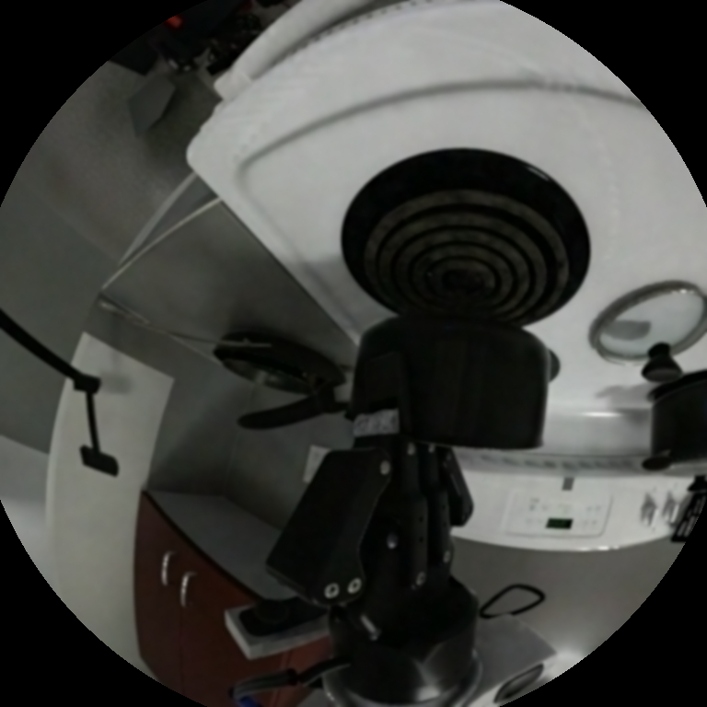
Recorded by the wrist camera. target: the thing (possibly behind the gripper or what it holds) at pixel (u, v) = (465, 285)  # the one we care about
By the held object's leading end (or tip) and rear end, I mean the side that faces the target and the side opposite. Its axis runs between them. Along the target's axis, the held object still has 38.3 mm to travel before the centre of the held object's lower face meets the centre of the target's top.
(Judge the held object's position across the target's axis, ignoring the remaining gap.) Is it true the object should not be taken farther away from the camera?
Yes

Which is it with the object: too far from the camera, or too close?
Too far from the camera, 14 mm.

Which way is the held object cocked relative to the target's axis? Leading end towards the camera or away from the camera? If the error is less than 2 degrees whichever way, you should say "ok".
towards

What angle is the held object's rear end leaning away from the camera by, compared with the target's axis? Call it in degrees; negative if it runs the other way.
13
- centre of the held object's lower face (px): x=455, y=339
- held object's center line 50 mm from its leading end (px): x=447, y=410
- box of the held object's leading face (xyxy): [371, 310, 541, 356]
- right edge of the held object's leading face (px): x=537, y=348
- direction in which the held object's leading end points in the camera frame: [0.16, -0.98, 0.13]
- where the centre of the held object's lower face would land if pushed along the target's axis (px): x=458, y=296
